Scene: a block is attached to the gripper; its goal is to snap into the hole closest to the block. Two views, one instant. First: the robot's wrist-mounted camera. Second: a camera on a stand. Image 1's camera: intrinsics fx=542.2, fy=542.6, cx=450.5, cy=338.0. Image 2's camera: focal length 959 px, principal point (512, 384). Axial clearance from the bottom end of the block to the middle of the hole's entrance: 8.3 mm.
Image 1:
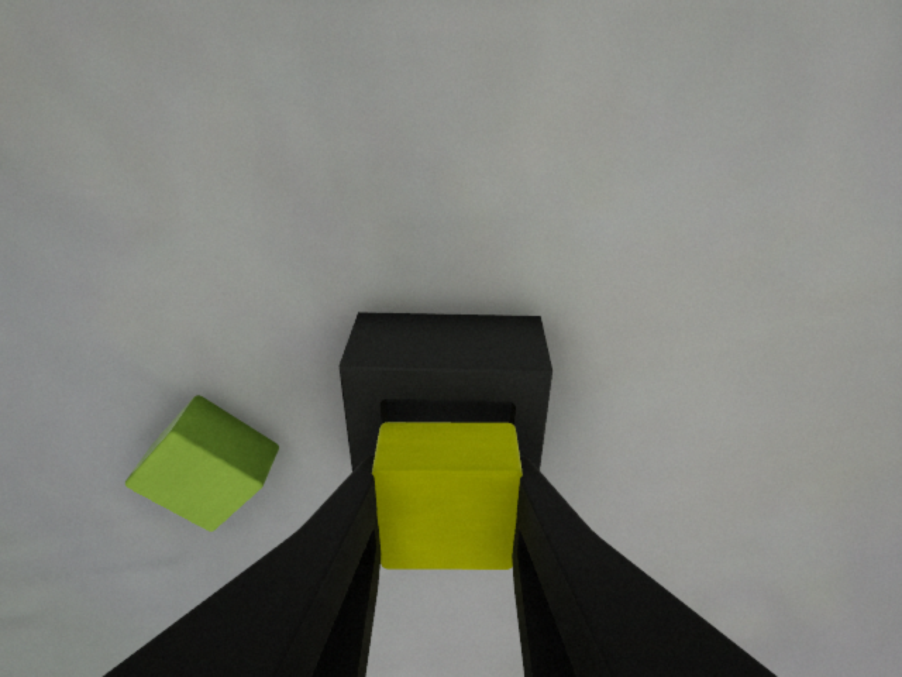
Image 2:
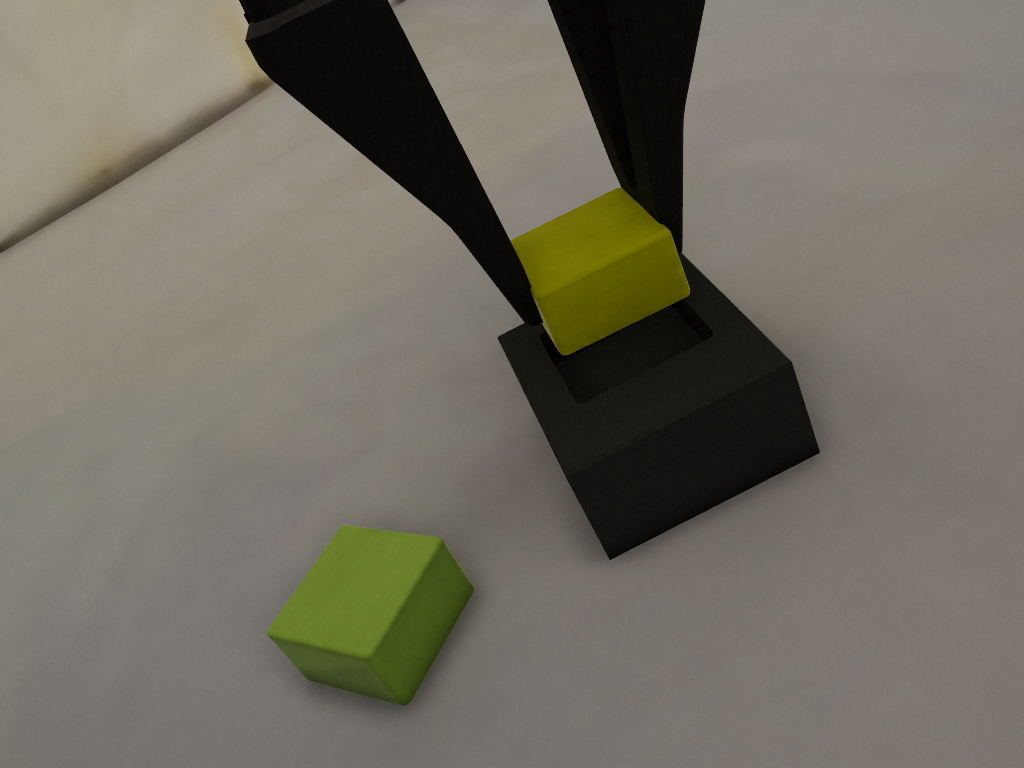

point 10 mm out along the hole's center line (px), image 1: (445, 483)
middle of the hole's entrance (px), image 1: (447, 451)
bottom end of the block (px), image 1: (447, 470)
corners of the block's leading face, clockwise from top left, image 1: (379, 420), (515, 420), (508, 515), (387, 514)
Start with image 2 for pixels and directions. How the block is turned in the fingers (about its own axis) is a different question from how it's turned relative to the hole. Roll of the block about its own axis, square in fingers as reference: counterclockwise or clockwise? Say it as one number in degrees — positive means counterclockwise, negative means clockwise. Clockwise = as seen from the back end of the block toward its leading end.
0
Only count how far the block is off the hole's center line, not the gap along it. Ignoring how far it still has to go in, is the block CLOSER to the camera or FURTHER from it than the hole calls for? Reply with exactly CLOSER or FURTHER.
FURTHER
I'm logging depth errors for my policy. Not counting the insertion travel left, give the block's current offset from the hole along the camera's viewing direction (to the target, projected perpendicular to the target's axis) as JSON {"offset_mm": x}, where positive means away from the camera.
{"offset_mm": 2.2}
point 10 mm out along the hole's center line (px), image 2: (604, 297)
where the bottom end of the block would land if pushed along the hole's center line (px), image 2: (619, 329)
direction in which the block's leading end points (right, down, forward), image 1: [0.00, -0.51, 0.86]
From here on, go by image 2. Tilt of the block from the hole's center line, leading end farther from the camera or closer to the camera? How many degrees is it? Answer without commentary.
1° closer
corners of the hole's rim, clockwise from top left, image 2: (537, 335), (659, 272), (716, 334), (578, 405)
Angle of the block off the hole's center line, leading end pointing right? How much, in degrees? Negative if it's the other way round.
-1
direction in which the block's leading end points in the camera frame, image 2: [0.37, 0.76, 0.53]
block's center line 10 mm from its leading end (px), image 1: (447, 506)
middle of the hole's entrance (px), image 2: (621, 335)
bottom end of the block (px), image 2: (605, 298)
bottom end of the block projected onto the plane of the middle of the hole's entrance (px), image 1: (449, 444)
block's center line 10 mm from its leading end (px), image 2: (589, 257)
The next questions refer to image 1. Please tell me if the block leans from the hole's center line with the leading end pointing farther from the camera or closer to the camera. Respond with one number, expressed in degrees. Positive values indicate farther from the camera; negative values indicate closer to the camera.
1
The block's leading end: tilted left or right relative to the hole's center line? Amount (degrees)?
2° left
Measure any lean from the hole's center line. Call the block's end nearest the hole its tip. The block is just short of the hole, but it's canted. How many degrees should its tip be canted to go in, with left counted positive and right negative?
-2°
